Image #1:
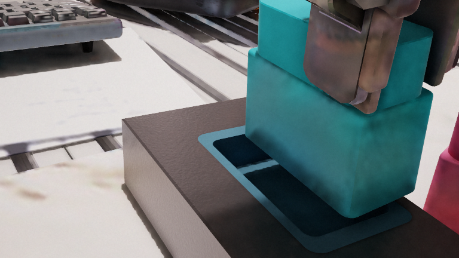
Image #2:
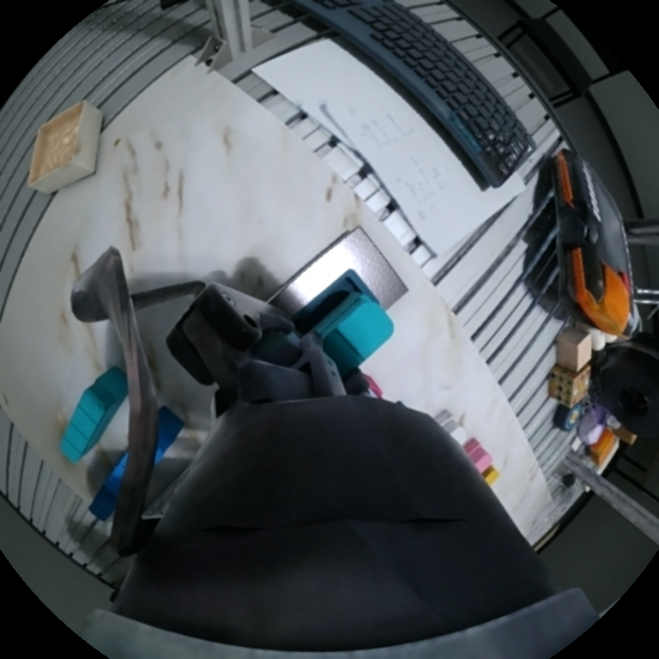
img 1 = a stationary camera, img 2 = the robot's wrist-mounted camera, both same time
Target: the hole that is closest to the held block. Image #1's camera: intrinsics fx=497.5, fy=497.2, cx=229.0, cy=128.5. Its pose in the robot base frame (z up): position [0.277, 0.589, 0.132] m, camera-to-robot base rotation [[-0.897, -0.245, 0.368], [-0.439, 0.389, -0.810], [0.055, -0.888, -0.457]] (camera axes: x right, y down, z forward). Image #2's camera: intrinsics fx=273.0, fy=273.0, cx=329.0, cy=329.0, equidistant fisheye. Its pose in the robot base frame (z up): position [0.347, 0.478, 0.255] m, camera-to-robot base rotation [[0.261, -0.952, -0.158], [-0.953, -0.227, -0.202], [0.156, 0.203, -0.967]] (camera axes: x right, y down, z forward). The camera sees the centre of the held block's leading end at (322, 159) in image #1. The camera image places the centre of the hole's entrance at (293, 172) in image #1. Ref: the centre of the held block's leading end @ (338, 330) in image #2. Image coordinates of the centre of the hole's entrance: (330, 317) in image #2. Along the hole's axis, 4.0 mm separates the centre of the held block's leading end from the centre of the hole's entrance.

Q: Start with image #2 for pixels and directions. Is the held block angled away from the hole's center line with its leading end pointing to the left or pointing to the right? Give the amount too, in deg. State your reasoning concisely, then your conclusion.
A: Leading end at (338, 330)
50 mm back along its center line: (348, 343)
If it were straight, that would be at (353, 346)
The difference has a component of 4.6 px to the left
At about 1.5 px/mm, that's 4.6 / 1.5 = 3.1 mm
Its rear end leans asin(3.1 / 50) = 4° that way, so its leading end points to the right
So: 4° right
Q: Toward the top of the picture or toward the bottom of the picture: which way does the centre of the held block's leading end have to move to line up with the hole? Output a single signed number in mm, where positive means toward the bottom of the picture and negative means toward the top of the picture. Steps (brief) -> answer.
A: Leading end at (338, 330), hole at (330, 317)
Gap along the axis ≈ 4.0 mm
Pushed straight in, it lands at (337, 329)
Its miss has a component of 12.0 px toward the bottom of the picture
Scale that way ≈ 1.18 px/mm
Offset = 12.0 / 1.18 = 10.2 mm
So: -10.2
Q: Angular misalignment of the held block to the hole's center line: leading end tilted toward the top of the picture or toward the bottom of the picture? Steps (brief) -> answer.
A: Leading end at (338, 330)
50 mm back along its center line: (348, 343)
If it were straight, that would be at (353, 346)
The difference has a component of 3.6 px toward the top of the picture
At about 1.48 px/mm, that's 3.6 / 1.48 = 2.4 mm
Its rear end leans asin(2.4 / 50) = 3° that way, so its leading end points toward the bottom of the picture
So: down
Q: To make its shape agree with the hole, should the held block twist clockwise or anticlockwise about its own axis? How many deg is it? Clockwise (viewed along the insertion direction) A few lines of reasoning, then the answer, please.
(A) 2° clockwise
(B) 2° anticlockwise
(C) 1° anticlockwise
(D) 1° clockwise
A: Across its leading end, its midline runs from (310, 356) to (367, 304)
Matched to the hole, that would run from (309, 355) to (368, 305)
So it's rolled about 2° anticlockwise
So: A
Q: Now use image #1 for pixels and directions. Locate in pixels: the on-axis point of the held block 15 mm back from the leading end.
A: (326, 124)
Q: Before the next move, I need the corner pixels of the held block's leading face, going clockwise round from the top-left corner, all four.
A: (241, 133), (303, 114), (419, 189), (348, 221)
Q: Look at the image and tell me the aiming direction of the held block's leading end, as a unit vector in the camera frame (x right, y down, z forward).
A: [0.00, 0.86, 0.50]
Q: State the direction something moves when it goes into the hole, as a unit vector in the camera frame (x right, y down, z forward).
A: [-0.06, 0.89, 0.46]
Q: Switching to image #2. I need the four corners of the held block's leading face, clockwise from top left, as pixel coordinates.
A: (296, 342), (354, 290), (379, 319), (323, 370)
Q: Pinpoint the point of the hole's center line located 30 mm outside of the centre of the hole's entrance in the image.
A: (337, 324)
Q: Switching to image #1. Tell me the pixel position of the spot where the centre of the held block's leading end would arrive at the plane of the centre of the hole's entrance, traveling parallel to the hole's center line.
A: (321, 168)
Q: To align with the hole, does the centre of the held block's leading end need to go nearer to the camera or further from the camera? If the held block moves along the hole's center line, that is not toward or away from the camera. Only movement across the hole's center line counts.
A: nearer
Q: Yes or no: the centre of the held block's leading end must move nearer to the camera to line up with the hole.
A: yes
